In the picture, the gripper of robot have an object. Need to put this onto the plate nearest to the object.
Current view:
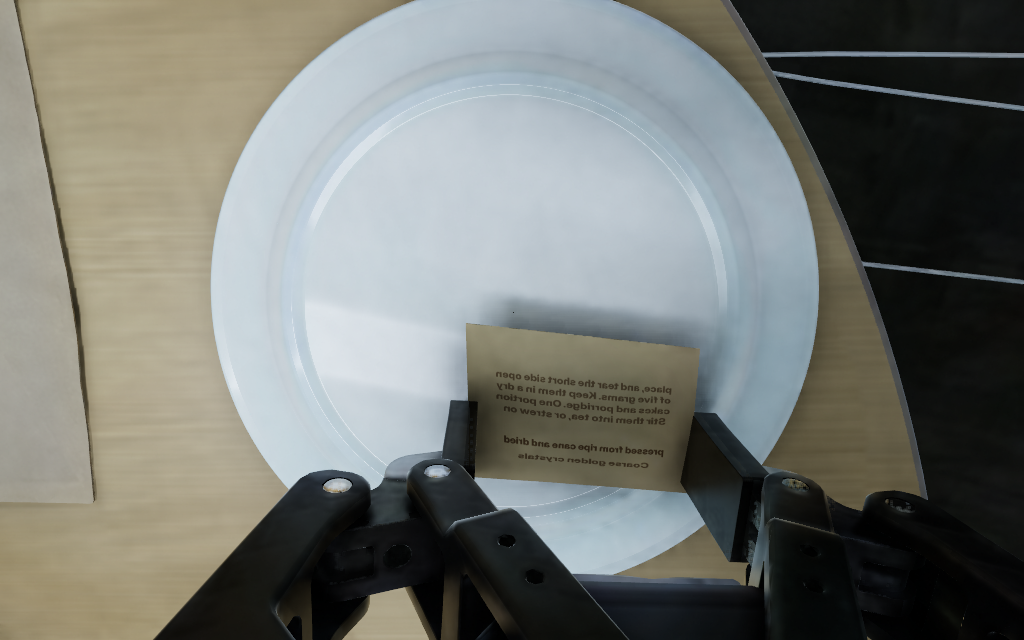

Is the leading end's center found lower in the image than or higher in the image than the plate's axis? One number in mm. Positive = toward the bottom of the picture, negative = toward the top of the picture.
+25

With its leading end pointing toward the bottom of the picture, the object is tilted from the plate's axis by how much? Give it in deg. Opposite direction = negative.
-14

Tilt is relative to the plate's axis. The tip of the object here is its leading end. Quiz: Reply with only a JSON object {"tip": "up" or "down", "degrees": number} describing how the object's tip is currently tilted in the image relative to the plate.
{"tip": "up", "degrees": 14}

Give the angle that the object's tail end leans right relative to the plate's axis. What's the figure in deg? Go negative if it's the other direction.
+2
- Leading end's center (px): (576, 410)
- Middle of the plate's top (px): (507, 310)
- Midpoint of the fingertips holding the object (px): (577, 431)
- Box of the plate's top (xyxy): [275, 65, 746, 531]
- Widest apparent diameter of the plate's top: 471 px
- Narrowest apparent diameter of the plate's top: 466 px
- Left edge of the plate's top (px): (275, 309)
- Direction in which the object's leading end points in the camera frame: [-0.01, -0.37, 0.93]
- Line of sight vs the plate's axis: 7°
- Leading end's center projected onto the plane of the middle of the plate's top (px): (572, 394)
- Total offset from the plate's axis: 32 mm
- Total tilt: 14°
